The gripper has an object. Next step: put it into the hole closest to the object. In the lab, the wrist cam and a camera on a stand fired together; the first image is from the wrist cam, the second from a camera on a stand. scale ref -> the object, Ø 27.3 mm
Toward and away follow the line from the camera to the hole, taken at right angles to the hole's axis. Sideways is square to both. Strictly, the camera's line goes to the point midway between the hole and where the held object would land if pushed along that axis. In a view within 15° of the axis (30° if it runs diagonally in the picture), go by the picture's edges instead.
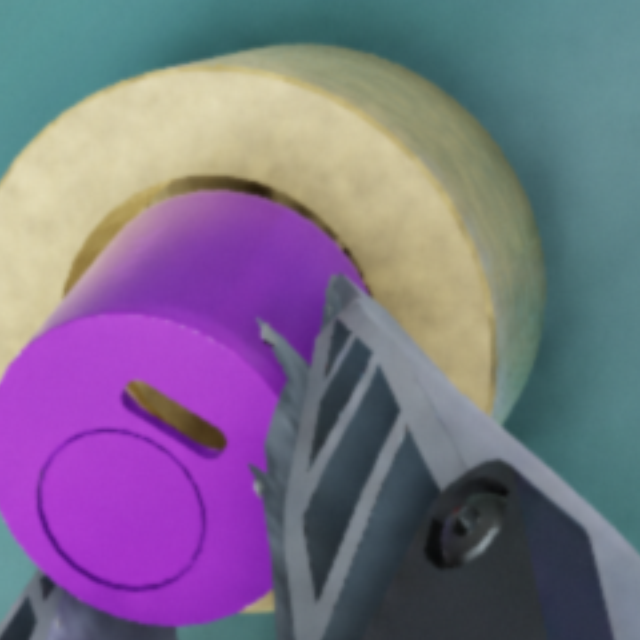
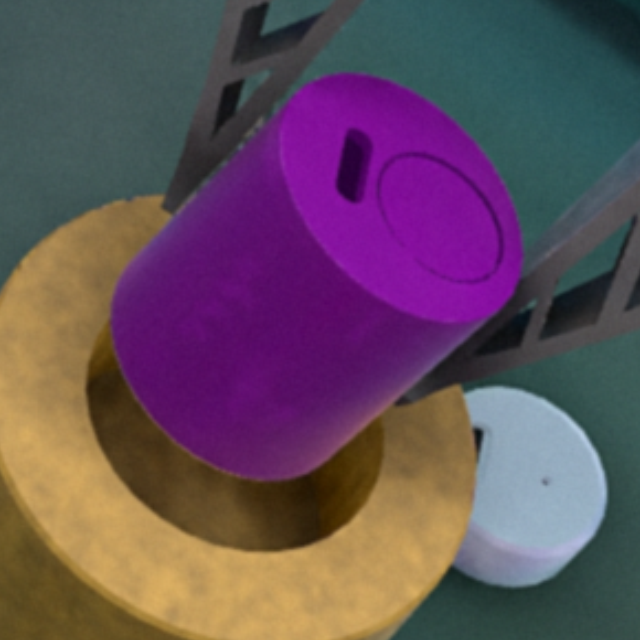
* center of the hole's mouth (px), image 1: [215, 339]
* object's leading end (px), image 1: [232, 329]
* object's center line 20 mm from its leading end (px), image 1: [175, 419]
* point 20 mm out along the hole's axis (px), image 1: [159, 378]
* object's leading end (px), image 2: [229, 359]
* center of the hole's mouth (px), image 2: [237, 410]
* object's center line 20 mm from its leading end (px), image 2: [343, 252]
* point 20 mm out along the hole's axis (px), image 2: [310, 306]
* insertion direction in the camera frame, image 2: [-0.40, 0.55, 0.74]
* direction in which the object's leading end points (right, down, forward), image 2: [-0.58, 0.54, 0.61]
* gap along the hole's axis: 5.5 mm
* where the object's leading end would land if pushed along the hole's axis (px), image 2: [210, 387]
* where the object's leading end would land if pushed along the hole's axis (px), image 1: [245, 319]

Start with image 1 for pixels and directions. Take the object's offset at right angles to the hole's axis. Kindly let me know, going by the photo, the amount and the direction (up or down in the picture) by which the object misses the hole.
Up, 2.1 mm

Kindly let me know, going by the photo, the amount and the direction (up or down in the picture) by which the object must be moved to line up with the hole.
Down, 2.1 mm

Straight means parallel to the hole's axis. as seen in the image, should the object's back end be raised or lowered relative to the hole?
it should be raised.

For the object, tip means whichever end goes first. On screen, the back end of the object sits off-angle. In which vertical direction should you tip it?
Up

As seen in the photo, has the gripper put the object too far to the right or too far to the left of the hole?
It has put it too far to the right.

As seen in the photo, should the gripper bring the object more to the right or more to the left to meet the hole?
It should bring it more to the left.

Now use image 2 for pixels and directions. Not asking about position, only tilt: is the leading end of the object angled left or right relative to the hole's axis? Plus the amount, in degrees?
left, 9.3 deg

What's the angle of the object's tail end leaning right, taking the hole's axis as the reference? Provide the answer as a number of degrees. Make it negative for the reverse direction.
+9.3
